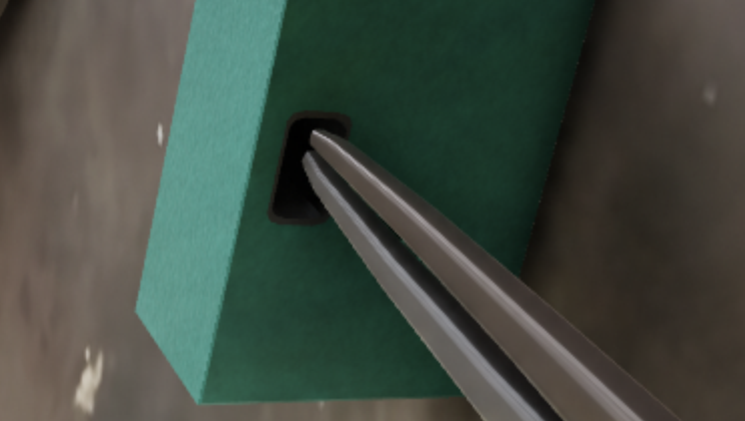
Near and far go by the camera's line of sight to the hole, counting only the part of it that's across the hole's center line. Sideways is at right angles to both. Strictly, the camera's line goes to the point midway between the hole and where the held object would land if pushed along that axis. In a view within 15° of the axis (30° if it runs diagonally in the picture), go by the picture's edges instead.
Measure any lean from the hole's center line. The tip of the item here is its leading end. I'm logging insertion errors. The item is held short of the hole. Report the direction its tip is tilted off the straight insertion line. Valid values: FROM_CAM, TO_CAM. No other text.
TO_CAM
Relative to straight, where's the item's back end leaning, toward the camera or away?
It's leaning away from the camera.
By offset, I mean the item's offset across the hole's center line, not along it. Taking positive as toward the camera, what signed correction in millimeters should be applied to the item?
-5.4 mm
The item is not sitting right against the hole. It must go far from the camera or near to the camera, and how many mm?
Far from the camera, by 5.4 mm.
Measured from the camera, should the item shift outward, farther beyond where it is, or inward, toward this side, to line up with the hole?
Outward
